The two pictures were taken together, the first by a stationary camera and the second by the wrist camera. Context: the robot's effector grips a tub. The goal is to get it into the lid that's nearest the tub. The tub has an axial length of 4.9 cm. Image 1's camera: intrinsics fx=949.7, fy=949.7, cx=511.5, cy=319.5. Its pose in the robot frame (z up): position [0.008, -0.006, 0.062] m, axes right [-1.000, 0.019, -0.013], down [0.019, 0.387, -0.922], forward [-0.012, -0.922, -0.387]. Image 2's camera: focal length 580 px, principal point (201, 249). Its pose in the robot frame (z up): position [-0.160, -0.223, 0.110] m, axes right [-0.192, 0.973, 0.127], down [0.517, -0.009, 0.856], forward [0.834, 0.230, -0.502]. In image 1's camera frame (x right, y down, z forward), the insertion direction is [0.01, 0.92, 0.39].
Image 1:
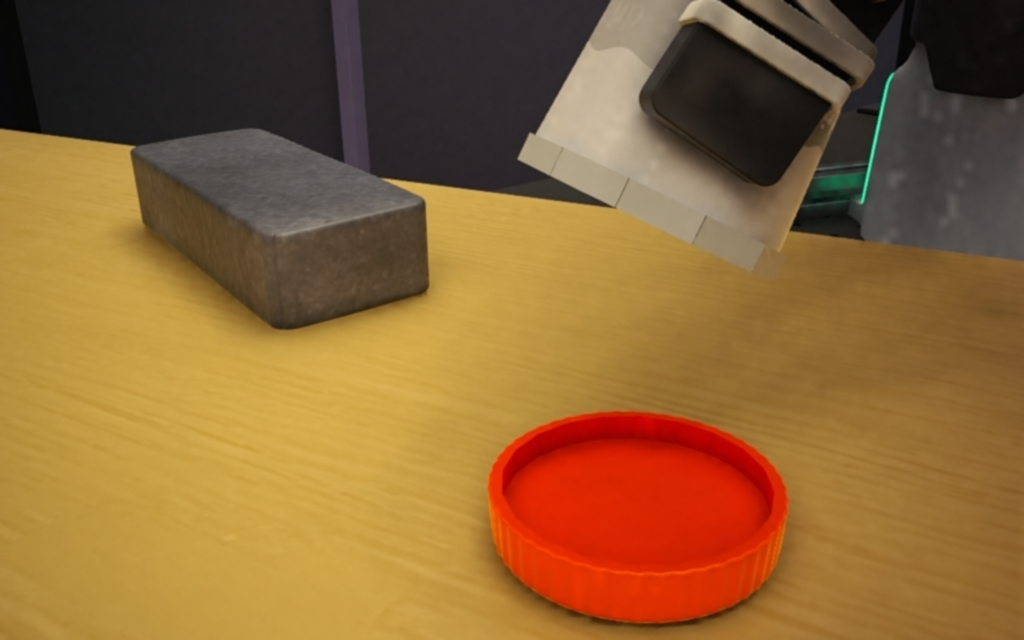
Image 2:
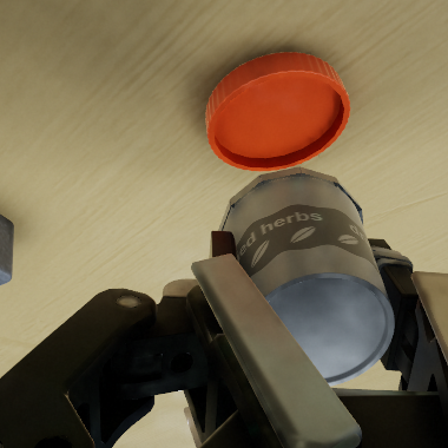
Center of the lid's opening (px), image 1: (635, 481)
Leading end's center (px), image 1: (642, 219)
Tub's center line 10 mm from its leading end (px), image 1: (671, 162)
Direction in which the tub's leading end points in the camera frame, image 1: [-0.43, 0.89, 0.17]
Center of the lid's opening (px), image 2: (278, 126)
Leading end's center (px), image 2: (289, 233)
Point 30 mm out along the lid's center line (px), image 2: (296, 194)
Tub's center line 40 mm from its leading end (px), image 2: (312, 311)
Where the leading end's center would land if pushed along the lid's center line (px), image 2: (263, 125)
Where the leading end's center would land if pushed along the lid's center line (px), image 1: (632, 463)
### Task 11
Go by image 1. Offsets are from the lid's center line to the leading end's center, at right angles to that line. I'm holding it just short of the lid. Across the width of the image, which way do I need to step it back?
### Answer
To the right.
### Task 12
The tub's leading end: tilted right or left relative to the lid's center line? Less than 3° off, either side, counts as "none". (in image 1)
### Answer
Left
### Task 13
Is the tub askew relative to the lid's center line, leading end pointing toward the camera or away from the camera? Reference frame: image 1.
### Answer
Toward
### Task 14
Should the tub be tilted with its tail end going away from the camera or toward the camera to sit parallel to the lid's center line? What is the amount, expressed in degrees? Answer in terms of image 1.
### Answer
Toward, 15.9°
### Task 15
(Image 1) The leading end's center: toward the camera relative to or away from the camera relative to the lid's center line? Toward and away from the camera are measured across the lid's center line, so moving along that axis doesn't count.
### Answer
Away
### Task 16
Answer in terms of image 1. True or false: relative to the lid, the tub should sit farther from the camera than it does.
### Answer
False
